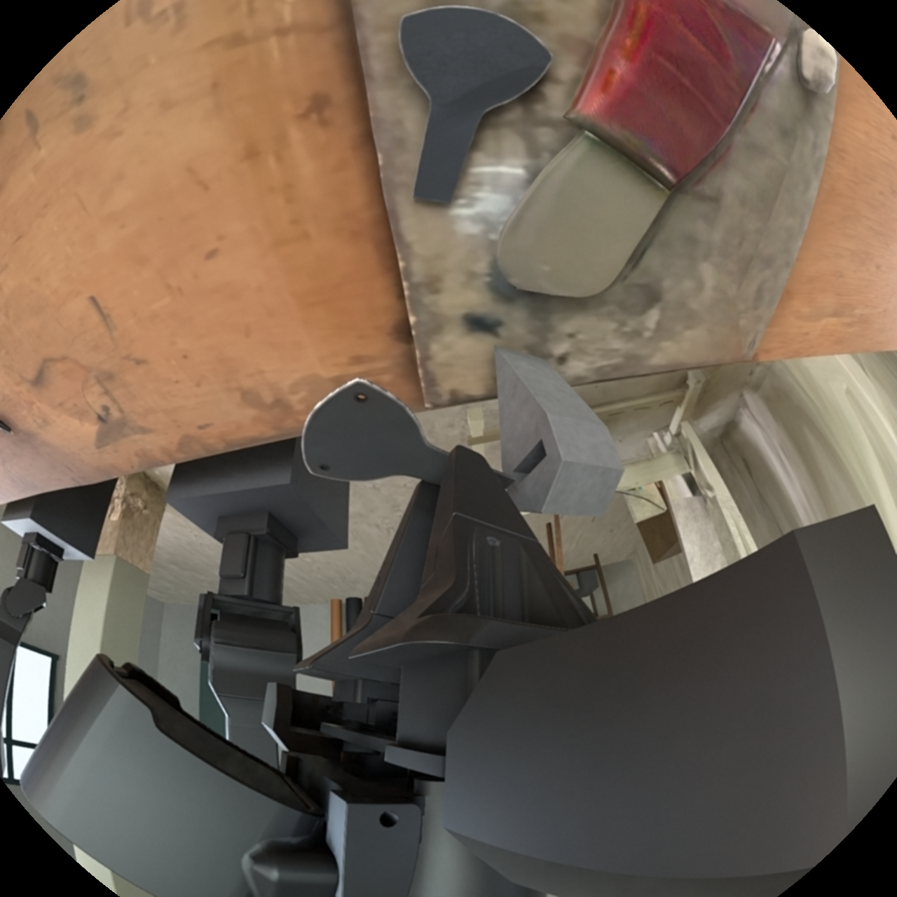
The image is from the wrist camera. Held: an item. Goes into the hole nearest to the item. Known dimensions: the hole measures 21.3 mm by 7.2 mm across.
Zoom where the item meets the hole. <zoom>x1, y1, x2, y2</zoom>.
<zoom>300, 360, 580, 640</zoom>
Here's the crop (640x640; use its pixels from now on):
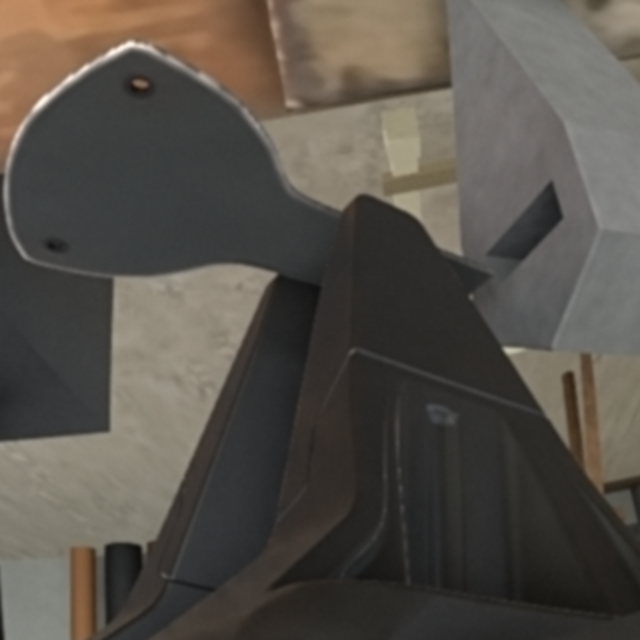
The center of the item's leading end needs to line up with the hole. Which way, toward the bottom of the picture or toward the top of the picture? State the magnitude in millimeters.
10 mm up
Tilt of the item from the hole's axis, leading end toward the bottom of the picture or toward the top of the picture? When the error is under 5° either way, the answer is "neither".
down
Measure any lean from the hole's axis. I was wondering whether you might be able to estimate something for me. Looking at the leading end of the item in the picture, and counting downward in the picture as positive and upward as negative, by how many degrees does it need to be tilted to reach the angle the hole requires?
-9°
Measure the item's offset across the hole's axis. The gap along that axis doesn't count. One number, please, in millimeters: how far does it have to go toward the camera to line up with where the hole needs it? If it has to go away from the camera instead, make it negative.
+6 mm
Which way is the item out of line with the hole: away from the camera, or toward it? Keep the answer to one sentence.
It is out of line away from the camera.
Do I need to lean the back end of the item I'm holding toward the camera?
No.
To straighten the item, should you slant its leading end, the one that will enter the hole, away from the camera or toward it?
toward
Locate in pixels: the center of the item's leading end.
[467, 294]
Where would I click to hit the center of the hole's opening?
[521, 238]
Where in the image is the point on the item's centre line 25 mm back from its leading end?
[331, 251]
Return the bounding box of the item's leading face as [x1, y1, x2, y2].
[441, 268, 495, 318]
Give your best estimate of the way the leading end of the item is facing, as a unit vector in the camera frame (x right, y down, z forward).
[0.87, 0.30, 0.40]
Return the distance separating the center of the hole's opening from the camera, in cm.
13.8 cm
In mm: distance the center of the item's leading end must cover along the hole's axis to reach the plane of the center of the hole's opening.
5 mm
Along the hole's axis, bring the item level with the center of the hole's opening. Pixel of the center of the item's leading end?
[493, 297]
